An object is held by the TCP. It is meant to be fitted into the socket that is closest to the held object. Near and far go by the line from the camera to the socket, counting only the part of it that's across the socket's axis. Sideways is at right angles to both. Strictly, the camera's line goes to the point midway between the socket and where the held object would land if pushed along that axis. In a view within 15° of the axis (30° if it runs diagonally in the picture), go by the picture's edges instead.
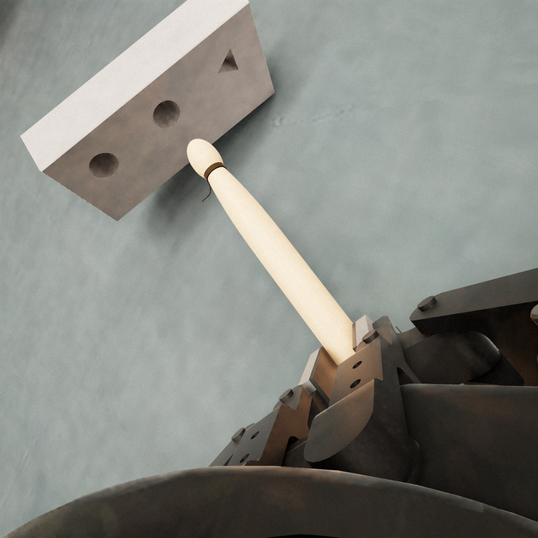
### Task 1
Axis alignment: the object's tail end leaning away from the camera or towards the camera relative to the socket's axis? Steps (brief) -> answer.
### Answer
If it were straight, the object would be seen about 45° from end-on
It's seen about 54° from end-on
Its tail end leans 54 - 45 = 9° away from the camera, so its leading end points towards the camera
Final answer: away
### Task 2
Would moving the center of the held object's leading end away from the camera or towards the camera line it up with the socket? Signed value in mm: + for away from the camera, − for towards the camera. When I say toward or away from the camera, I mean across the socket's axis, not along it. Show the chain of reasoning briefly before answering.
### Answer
Leading end at (192, 142), socket at (166, 114)
Gap along the axis ≈ 27.9 mm
Pushed straight in, it lands at (165, 111)
Its miss has a component of 3.2 px towards the camera
Scale that way ≈ 1.66 px/mm
Offset = 3.2 / 1.66 = 1.9 mm
Final answer: +1.9
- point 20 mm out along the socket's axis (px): (185, 136)
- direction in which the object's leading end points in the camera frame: [-0.58, -0.78, 0.22]
